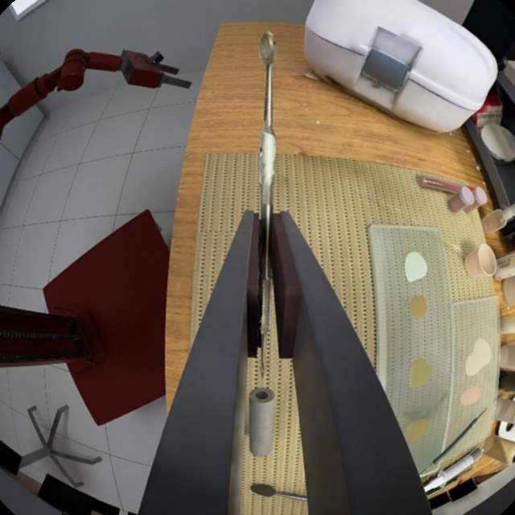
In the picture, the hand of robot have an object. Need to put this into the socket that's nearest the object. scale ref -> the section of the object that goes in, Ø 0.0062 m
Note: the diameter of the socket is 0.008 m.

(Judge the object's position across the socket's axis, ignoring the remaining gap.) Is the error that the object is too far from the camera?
No
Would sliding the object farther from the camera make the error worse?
No
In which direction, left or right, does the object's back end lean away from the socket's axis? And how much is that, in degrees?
0 degrees
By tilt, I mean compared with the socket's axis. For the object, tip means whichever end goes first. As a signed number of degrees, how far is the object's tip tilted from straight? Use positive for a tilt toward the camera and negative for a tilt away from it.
-12°
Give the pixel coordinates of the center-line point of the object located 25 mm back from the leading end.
[263, 348]
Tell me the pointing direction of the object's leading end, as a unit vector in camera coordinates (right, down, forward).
[-0.01, 0.93, 0.37]
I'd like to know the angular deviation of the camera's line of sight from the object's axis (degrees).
40
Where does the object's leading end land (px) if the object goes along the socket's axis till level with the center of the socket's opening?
[261, 403]
